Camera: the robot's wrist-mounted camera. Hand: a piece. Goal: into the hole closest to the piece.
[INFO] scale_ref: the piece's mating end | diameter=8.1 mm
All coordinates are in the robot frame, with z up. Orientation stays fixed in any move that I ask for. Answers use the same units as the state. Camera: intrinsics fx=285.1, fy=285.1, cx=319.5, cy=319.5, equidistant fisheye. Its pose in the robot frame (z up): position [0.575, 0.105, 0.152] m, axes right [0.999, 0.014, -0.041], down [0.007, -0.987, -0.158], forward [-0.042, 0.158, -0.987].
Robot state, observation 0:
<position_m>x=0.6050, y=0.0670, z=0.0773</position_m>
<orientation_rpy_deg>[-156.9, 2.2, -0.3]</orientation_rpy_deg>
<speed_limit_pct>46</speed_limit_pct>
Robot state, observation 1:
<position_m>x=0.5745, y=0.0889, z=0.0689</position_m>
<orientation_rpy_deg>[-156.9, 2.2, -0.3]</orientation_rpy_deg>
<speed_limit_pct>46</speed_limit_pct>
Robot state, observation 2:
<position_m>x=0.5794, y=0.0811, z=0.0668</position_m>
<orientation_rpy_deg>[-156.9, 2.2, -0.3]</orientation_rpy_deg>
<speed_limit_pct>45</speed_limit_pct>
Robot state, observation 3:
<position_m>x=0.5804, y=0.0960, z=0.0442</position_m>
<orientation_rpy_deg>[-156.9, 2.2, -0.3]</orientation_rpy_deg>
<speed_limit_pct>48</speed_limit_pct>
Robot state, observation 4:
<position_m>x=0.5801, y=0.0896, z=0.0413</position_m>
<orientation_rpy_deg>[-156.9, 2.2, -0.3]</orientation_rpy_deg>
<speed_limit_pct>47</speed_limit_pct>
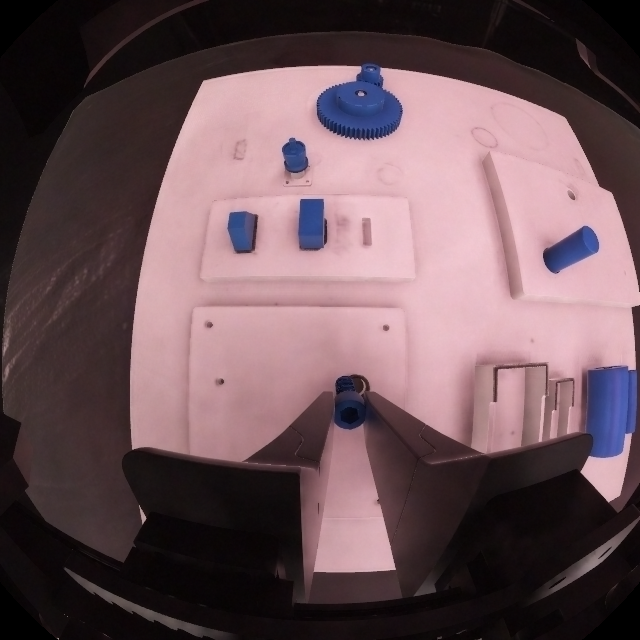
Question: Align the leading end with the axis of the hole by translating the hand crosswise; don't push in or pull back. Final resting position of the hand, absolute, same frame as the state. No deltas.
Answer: x=0.5864, y=0.0872, z=0.0413
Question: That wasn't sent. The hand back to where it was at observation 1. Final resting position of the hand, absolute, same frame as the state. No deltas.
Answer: x=0.5745, y=0.0889, z=0.0689
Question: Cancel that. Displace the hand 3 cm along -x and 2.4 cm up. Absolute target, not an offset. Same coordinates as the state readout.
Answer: x=0.5501, y=0.0896, z=0.0653
